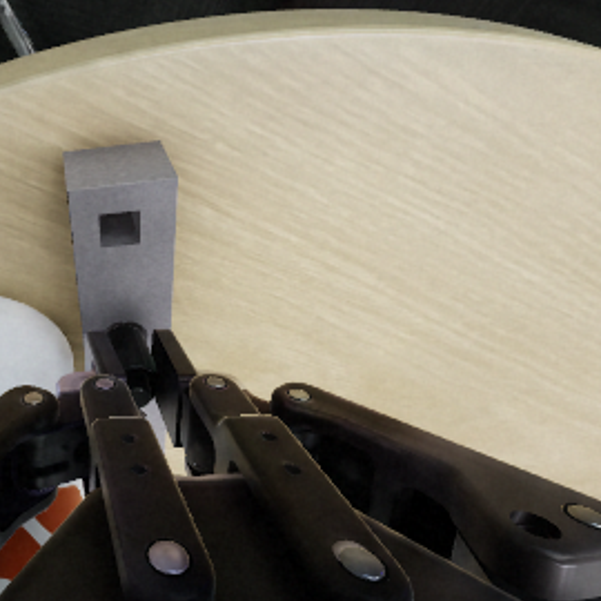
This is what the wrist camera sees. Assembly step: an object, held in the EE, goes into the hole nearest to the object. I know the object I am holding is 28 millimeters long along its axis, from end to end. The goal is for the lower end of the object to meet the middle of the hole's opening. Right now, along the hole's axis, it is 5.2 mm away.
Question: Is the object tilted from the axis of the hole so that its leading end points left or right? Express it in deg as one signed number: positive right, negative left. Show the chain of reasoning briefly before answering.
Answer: Leading end at (123, 341)
20 mm back along its center line: (132, 381)
If it were straight, that would be at (131, 386)
The difference has a component of 1.4 px right
At about 3.03 px/mm, that's 1.4 / 3.03 = 0.5 mm
Its back end leans asin(0.5 / 20) = 1° that way, so its leading end points left
Final answer: -1
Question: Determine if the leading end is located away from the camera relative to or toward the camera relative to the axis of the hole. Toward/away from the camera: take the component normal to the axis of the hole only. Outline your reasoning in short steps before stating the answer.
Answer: Leading end at (123, 341), hole at (123, 338)
Gap along the axis ≈ 5.2 mm
Pushed straight in, it lands at (121, 331)
Its miss has a component of 7.3 px toward the camera
Scale that way ≈ 1.83 px/mm
Offset = 7.3 / 1.83 = 4.0 mm
Final answer: Toward
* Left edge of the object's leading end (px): (102, 345)
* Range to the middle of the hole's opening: 18.9 cm
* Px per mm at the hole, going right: 2.7
